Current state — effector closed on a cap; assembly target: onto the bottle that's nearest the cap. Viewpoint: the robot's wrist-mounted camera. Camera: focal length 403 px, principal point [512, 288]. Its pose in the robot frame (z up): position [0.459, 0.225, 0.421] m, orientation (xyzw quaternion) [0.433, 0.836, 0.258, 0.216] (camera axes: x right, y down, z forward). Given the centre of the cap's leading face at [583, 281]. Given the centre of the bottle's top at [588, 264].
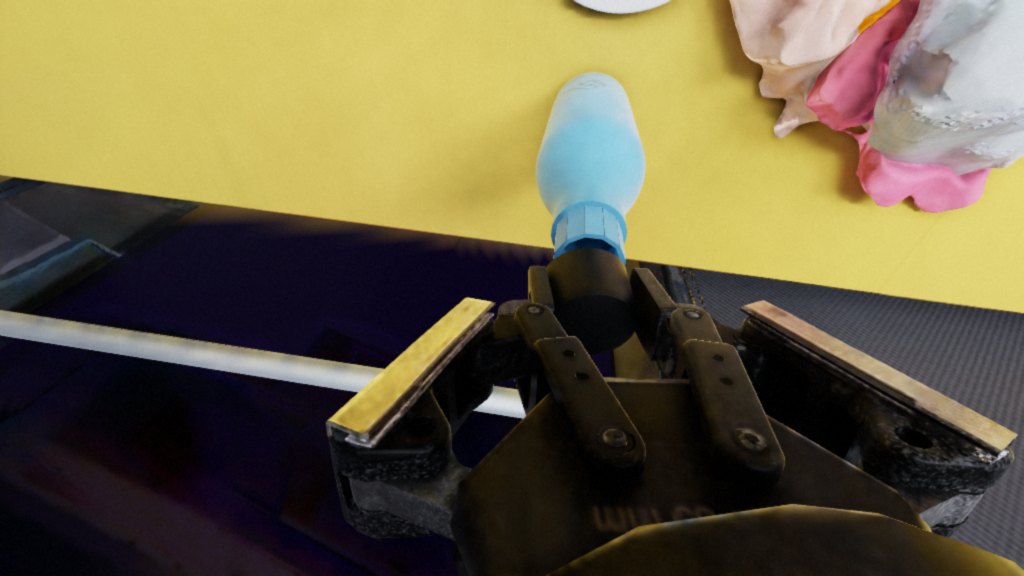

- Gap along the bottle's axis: 5.4 mm
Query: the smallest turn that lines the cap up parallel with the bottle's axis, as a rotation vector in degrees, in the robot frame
[9, 0, 0]
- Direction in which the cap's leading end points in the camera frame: [0.01, -0.69, 0.73]
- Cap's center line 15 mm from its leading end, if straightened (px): [583, 303]
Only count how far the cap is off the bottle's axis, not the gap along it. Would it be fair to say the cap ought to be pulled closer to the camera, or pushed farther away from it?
pulled
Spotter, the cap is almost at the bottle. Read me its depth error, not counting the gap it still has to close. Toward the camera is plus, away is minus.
-5.0 mm
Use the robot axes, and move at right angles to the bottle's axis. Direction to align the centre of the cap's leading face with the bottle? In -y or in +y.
-y
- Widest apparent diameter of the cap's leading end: 87 px
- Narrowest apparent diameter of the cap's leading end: 62 px
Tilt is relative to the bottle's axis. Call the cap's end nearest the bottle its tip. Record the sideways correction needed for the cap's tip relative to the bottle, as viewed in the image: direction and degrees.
Right, 7°
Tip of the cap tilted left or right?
Left
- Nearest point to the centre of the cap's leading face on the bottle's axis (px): [588, 272]
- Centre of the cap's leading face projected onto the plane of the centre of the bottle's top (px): [583, 274]
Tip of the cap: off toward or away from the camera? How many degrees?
Toward, 6°
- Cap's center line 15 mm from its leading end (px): [587, 306]
